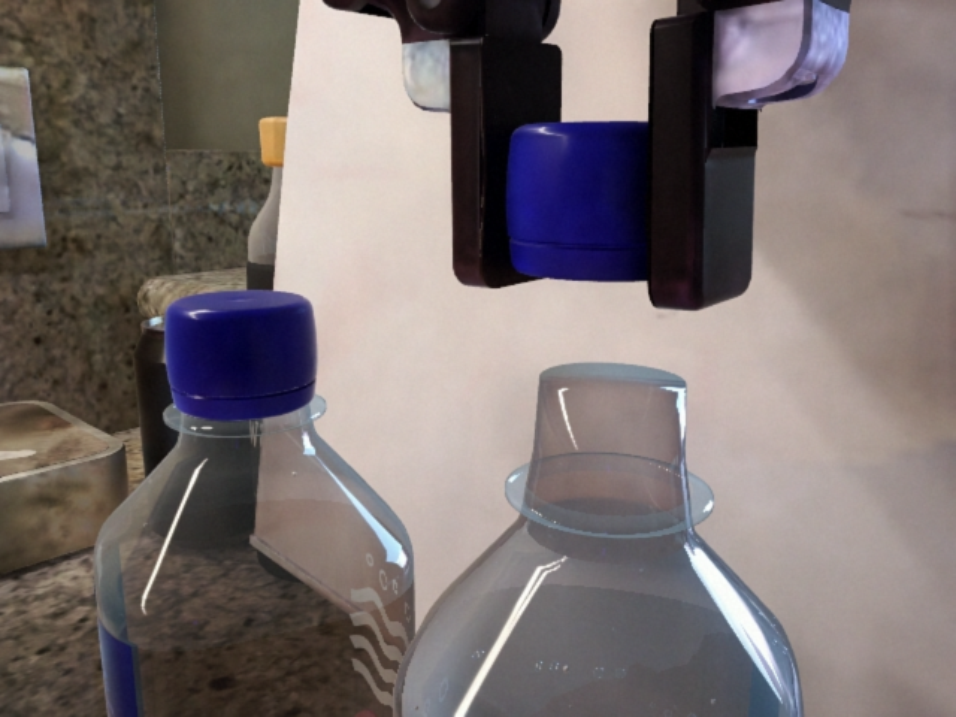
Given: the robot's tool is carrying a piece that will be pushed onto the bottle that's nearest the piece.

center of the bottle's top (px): (611, 378)
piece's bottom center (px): (603, 269)
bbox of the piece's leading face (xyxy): [511, 259, 699, 282]
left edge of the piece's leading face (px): (511, 268)
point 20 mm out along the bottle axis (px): (617, 250)
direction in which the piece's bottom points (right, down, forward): [0.00, 0.97, 0.23]
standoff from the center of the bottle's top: 16.7 mm
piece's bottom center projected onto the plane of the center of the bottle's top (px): (599, 374)
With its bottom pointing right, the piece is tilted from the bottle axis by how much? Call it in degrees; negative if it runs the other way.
0
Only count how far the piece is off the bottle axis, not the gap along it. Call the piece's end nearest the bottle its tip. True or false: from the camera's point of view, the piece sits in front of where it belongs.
False
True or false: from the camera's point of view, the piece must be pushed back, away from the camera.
False
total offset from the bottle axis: 3.3 mm
